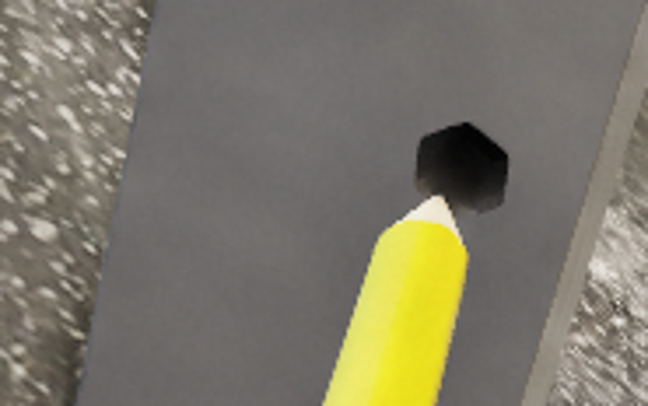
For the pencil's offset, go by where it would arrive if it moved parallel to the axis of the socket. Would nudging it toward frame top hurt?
Yes
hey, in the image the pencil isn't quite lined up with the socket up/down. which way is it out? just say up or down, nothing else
up
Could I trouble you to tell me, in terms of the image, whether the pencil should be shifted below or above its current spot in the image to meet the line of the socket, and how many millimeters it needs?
Below, 1.6 mm
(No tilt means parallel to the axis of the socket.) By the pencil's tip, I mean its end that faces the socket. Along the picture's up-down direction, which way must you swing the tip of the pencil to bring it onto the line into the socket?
Downward
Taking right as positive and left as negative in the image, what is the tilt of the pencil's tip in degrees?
-7°
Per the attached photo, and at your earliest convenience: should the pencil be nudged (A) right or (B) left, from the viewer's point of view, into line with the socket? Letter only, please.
B
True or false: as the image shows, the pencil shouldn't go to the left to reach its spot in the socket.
False
